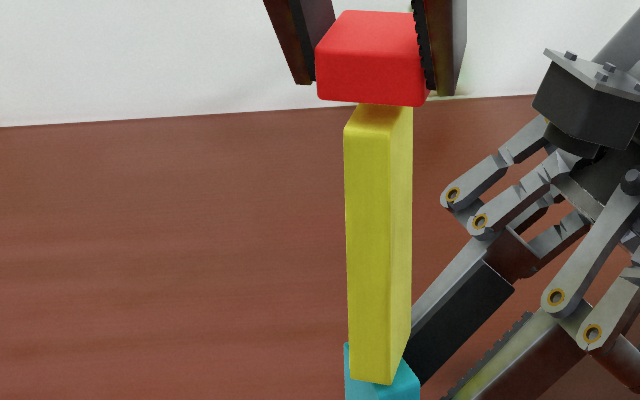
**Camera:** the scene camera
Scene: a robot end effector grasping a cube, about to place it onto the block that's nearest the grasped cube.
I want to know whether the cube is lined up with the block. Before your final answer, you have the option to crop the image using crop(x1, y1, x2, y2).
crop(280, 0, 460, 180)
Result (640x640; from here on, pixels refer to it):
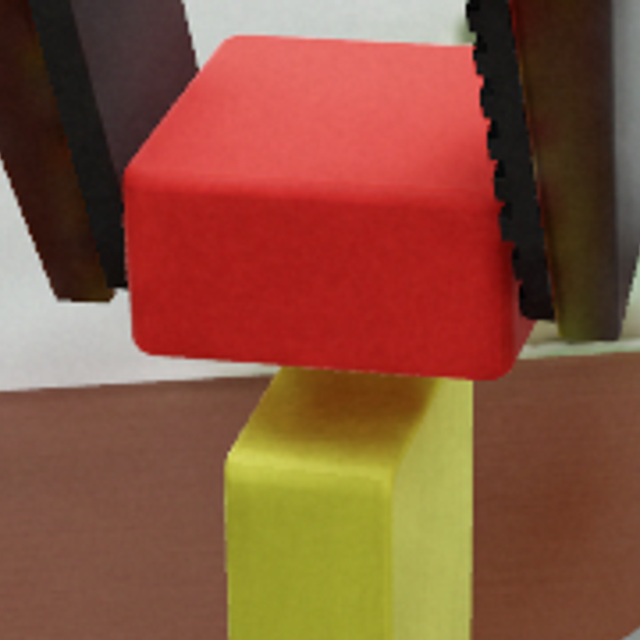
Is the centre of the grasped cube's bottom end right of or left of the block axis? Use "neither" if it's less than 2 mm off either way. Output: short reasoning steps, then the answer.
Lower end at (363, 291), block at (352, 383)
Gap along the axis ≈ 6.7 mm
Pushed straight on, it lands at (365, 369)
Its miss has a component of 13.2 px right
Scale that way ≈ 12.78 px/mm
Offset = 13.2 / 12.78 = 1.0 mm
=> neither
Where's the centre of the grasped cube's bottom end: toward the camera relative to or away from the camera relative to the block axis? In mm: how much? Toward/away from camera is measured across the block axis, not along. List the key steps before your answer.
Lower end at (363, 291), block at (352, 383)
Gap along the axis ≈ 6.7 mm
Pushed straight on, it lands at (365, 369)
Its miss has a component of 13.5 px away from the camera
Scale that way ≈ 5.8 px/mm
Offset = 13.5 / 5.8 = 2.3 mm
=> Away, 2.3 mm
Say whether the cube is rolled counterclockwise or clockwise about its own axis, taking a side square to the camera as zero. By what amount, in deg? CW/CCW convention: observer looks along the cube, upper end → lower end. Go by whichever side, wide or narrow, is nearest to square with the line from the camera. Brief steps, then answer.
Across its lower end, its midline runs from (180, 279) to (551, 304)
Square to the camera, that would run from (172, 300) to (555, 283)
So it's rolled about 15° clockwise
=> Clockwise, 15°
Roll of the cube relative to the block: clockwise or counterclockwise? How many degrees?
0°
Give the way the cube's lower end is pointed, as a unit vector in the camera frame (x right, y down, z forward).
[0.06, 0.86, 0.51]
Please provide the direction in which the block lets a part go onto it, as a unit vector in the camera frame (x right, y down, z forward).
[0.04, 0.85, 0.52]
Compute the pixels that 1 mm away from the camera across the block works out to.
5.8
